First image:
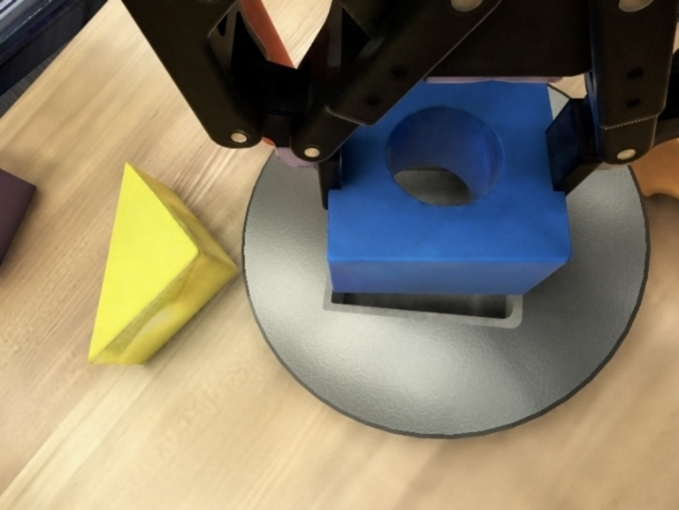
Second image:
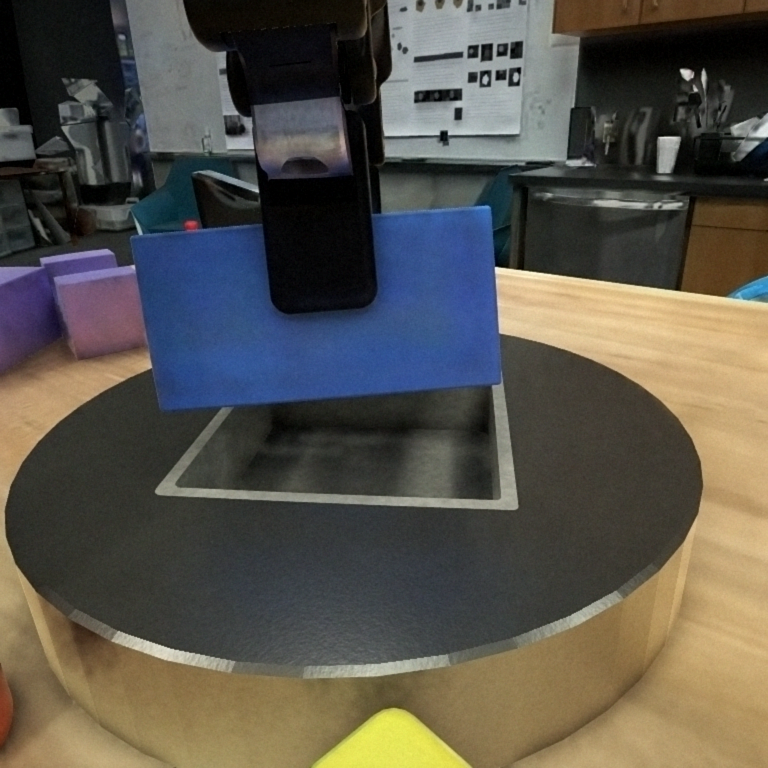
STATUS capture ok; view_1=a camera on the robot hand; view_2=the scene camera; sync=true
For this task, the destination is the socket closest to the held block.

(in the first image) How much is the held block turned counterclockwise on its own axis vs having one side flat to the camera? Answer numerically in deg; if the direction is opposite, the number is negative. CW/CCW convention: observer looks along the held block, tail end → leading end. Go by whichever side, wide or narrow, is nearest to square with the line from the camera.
20
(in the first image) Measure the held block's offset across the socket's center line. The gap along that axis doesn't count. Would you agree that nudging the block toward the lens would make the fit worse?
No
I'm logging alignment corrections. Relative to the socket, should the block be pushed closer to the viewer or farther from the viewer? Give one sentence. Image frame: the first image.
It should be pushed closer to the viewer.
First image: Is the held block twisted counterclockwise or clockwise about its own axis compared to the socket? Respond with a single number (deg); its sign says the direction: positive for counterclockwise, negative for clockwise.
7
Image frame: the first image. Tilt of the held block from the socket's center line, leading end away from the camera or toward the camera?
toward
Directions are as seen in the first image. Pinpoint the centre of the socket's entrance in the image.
(424, 225)
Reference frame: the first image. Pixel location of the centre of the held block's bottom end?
(426, 204)
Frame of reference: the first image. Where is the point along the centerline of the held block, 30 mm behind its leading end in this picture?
(439, 166)
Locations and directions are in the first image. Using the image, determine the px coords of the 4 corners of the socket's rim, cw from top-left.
(350, 148), (517, 148), (514, 320), (330, 303)
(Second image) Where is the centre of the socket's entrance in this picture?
(357, 418)
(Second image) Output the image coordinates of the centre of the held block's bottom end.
(342, 366)
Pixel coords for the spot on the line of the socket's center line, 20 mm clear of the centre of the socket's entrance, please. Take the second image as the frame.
(353, 352)
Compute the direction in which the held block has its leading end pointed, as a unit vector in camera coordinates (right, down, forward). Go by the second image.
[0.09, 0.97, 0.21]
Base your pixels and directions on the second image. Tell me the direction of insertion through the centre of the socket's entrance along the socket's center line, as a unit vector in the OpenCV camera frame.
[0.04, 0.92, 0.40]
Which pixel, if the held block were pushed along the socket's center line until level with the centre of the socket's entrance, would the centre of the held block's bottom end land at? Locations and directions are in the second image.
(345, 416)
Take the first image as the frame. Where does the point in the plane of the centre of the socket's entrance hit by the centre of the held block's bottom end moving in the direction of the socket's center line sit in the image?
(427, 218)
